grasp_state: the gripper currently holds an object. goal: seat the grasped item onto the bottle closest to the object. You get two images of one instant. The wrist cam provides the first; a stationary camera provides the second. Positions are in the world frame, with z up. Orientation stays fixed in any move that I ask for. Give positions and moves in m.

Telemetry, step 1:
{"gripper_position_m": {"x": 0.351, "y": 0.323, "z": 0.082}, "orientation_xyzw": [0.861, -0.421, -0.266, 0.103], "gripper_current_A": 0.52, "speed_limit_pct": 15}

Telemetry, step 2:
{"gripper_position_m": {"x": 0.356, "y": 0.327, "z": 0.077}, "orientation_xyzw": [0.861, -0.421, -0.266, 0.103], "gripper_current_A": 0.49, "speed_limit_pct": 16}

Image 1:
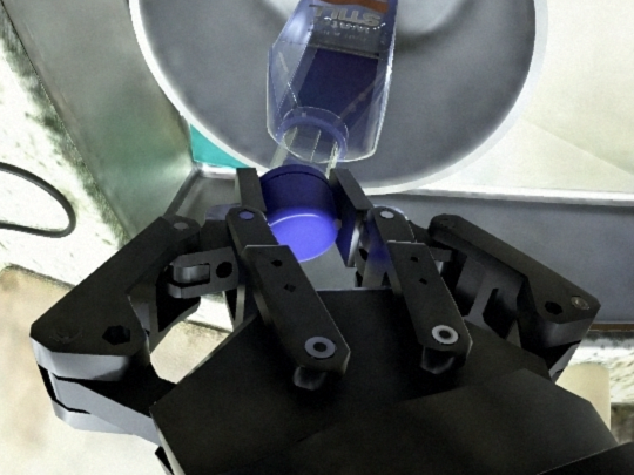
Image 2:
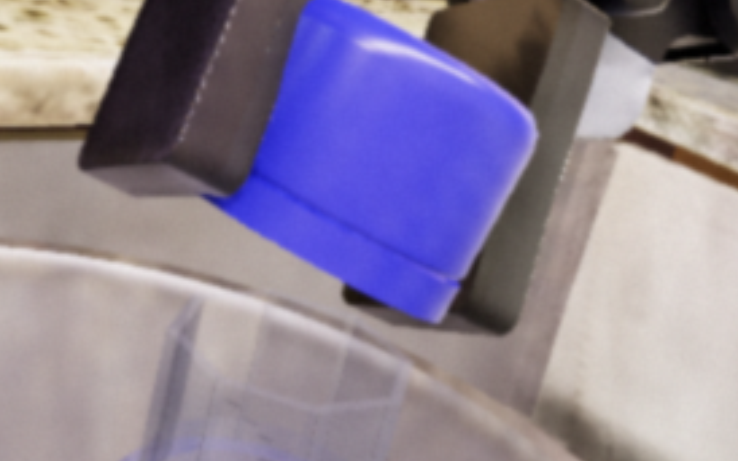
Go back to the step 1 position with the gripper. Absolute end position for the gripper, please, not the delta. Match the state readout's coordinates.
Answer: {"x": 0.351, "y": 0.323, "z": 0.082}
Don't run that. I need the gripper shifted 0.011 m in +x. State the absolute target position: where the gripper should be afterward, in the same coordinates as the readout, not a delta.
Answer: {"x": 0.367, "y": 0.327, "z": 0.077}
